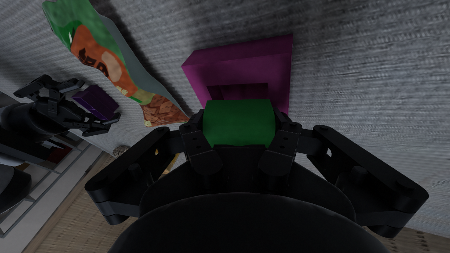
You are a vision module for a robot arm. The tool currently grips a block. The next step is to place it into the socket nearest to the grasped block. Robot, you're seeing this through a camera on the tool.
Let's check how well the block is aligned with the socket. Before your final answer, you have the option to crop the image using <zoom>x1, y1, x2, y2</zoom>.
<zoom>170, 60, 310, 200</zoom>
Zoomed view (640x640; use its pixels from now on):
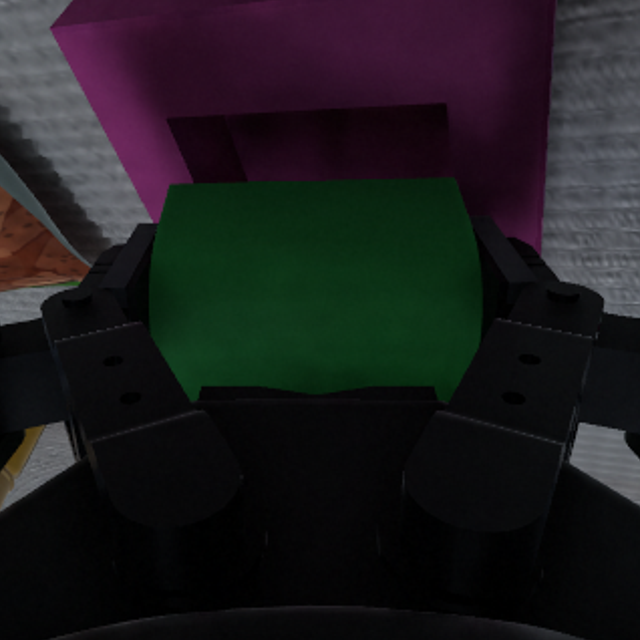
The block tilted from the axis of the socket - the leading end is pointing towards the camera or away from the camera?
Away
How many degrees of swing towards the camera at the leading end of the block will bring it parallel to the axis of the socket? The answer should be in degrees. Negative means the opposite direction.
16
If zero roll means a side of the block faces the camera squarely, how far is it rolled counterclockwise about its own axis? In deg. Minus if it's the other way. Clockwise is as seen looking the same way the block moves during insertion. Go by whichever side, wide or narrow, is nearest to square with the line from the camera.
-1
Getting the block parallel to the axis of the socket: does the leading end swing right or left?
Right
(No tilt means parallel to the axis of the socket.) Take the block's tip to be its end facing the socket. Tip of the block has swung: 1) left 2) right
1
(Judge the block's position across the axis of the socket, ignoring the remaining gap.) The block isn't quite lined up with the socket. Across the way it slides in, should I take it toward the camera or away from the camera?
toward
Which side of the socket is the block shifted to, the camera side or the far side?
The far side, 8.5 mm.
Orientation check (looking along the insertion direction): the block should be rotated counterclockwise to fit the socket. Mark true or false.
True
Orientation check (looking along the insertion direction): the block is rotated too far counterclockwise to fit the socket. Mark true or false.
False
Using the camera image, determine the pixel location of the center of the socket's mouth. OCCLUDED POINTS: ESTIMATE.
(322, 217)
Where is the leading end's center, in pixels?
(310, 291)
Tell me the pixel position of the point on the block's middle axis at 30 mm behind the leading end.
(311, 379)
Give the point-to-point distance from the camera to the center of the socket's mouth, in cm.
17.3 cm
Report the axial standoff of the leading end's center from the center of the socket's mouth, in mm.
16.9 mm
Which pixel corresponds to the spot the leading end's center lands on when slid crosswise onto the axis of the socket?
(306, 267)
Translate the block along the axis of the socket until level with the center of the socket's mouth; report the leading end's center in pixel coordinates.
(325, 241)
